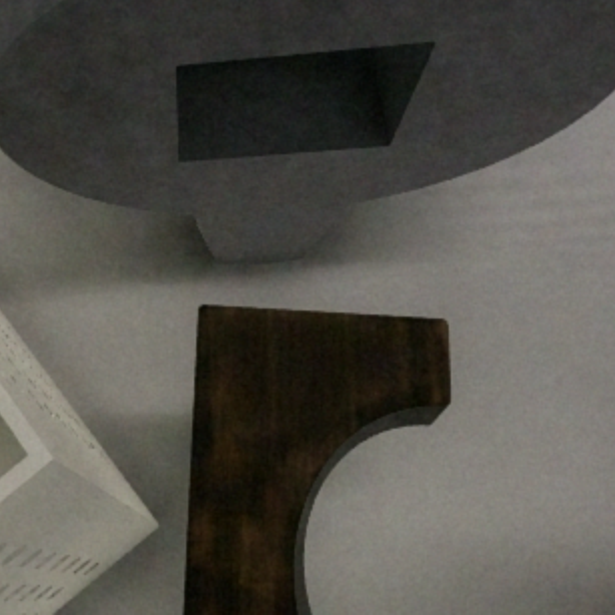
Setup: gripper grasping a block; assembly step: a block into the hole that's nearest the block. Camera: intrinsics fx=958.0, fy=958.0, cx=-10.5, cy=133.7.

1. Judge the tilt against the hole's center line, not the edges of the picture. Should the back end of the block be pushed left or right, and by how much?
Right, 9°
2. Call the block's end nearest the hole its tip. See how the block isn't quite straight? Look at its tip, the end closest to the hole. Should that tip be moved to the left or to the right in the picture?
Left
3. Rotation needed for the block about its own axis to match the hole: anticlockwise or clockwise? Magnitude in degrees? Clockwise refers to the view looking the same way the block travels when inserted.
Clockwise, 8°
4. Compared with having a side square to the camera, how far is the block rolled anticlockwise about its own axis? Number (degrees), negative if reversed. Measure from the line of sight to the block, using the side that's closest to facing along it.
1
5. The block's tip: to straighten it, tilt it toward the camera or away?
Away, by 3°.
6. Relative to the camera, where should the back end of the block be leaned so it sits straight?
Toward the camera
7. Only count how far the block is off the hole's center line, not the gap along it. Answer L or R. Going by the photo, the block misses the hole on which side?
L
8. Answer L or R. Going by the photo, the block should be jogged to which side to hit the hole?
R
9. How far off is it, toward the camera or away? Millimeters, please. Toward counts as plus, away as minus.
-9.0 mm
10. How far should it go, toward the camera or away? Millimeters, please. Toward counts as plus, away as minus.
+9.0 mm
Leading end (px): (320, 330)
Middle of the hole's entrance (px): (291, 109)
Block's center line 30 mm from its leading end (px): (319, 569)
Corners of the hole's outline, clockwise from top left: (175, 65), (436, 41), (389, 146), (178, 162)
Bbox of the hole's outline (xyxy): [175, 41, 436, 162]
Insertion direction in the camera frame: [0.00, -0.90, 0.43]
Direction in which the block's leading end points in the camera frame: [0.12, -0.94, 0.33]
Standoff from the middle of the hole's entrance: 29.3 mm
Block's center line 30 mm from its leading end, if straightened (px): (357, 572)
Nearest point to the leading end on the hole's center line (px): (323, 313)
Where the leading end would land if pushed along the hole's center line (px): (291, 135)
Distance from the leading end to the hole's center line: 9.0 mm
